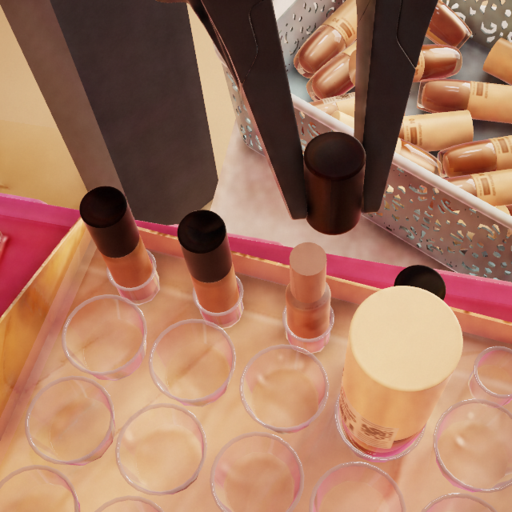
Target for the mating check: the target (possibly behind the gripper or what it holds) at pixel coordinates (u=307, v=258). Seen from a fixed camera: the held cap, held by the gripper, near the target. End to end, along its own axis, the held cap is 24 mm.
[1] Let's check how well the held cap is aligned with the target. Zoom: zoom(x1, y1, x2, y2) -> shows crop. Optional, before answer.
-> zoom(230, 90, 410, 270)
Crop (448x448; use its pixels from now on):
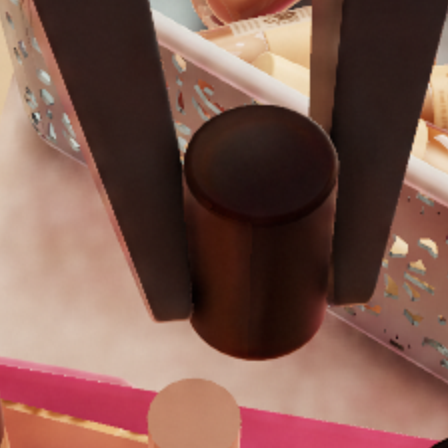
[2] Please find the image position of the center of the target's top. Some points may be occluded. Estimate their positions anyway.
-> (193, 419)
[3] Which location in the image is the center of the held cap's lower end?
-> (255, 305)
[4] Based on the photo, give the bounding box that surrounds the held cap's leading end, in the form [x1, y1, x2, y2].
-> [185, 248, 326, 363]
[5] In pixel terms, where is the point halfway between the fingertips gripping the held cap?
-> (251, 313)
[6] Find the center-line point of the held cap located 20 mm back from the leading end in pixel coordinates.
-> (261, 187)
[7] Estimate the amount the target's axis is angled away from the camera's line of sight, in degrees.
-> 26°
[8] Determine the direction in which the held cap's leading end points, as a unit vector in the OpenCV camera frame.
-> [0.05, 0.52, 0.85]
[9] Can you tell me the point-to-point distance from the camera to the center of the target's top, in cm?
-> 23.7 cm
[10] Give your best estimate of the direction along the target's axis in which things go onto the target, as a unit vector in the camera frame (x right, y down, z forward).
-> [0.05, 0.44, 0.90]
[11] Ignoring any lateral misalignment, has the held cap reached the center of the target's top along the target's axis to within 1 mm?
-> no
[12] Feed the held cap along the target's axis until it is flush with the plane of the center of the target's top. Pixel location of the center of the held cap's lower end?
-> (247, 424)
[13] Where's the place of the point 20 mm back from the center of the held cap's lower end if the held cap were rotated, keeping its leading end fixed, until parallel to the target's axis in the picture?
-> (262, 203)
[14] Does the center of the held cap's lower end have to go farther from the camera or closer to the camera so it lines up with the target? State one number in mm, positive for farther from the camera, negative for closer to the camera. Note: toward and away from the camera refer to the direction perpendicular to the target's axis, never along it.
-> 0
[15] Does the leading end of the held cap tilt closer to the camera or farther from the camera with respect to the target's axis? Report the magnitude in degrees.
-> closer, 5°
